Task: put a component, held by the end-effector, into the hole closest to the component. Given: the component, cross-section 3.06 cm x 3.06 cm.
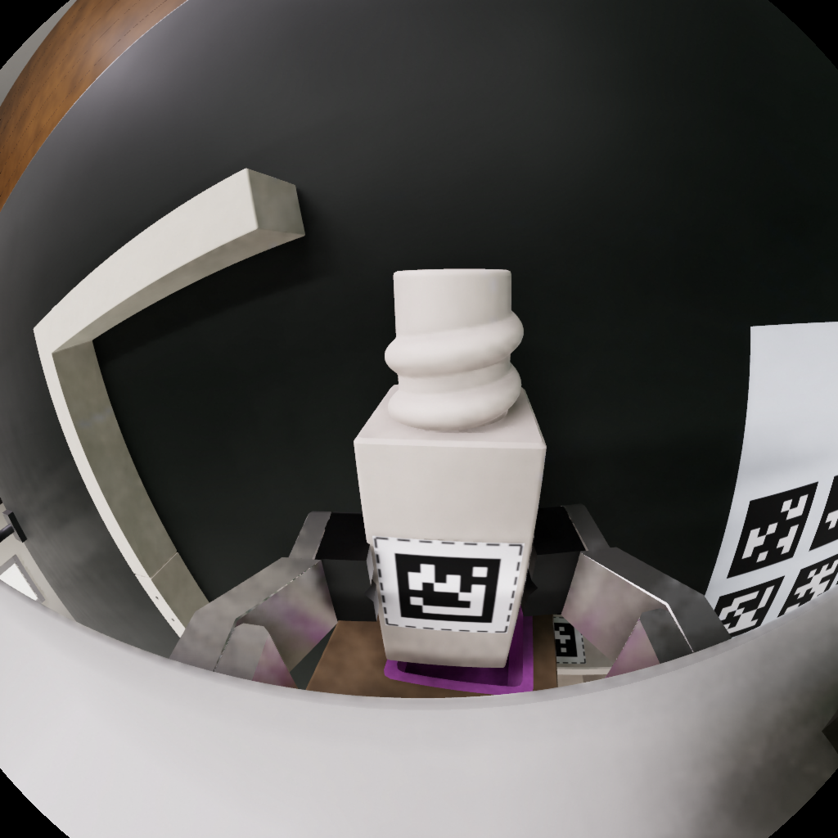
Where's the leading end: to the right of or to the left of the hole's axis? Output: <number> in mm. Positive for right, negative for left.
-4.9
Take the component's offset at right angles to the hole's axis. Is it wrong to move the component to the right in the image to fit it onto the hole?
No
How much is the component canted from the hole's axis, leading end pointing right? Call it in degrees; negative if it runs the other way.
+4
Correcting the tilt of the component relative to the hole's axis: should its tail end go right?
yes
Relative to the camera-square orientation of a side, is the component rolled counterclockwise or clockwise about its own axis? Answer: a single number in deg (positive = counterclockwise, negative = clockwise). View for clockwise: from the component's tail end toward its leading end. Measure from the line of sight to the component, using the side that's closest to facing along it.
-3
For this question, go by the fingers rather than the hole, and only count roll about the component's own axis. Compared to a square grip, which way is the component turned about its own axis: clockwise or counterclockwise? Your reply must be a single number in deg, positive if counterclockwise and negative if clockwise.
-7
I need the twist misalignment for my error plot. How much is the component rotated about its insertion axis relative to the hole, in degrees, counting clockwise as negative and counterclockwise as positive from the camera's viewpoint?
3°
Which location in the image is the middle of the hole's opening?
(466, 632)
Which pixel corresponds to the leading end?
(450, 622)
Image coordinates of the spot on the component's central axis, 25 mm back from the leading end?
(452, 558)
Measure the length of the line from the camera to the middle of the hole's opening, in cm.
11.2 cm
